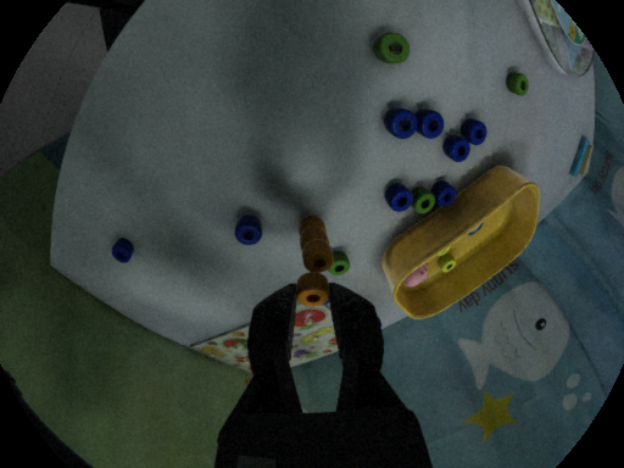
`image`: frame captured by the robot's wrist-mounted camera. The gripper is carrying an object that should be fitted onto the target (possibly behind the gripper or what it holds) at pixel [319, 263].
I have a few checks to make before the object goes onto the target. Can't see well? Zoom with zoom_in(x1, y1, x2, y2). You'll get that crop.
zoom_in(240, 200, 370, 330)
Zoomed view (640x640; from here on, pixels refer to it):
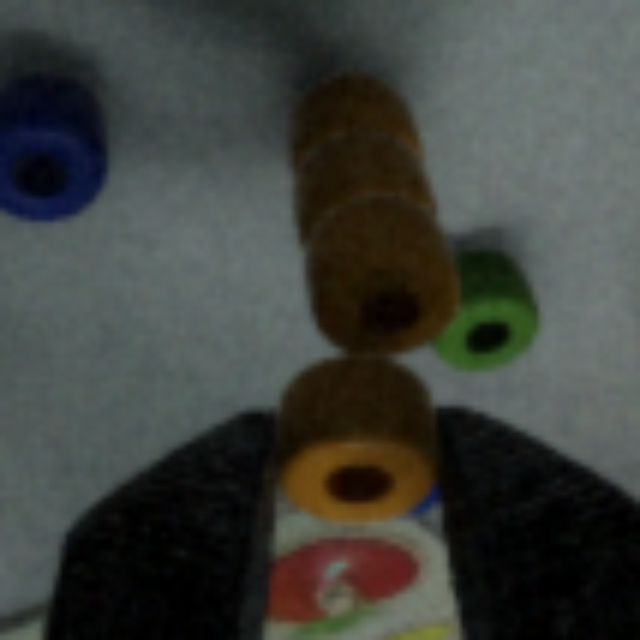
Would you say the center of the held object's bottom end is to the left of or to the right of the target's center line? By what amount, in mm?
9 mm left
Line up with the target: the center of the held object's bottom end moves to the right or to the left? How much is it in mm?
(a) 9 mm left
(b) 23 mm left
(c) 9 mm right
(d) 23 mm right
c
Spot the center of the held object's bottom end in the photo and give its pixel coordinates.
(355, 398)
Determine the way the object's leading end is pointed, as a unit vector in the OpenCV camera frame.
[-0.03, -0.63, 0.77]
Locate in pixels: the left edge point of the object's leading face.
(282, 406)
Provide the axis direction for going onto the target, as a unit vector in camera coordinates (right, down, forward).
[-0.15, -0.63, 0.76]
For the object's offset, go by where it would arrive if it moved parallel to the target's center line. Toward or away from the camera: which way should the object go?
Toward the camera
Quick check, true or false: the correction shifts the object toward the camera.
True
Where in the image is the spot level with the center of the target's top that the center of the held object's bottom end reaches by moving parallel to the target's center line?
(346, 351)
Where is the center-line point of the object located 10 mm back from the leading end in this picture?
(356, 442)
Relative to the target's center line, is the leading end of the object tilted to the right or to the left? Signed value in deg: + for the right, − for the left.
7
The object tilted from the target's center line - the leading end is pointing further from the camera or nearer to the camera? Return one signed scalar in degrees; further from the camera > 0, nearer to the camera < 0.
1
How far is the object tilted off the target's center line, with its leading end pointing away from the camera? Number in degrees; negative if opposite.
1
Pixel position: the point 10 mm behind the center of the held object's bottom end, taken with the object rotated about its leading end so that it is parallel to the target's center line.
(364, 441)
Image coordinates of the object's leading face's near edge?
(343, 349)
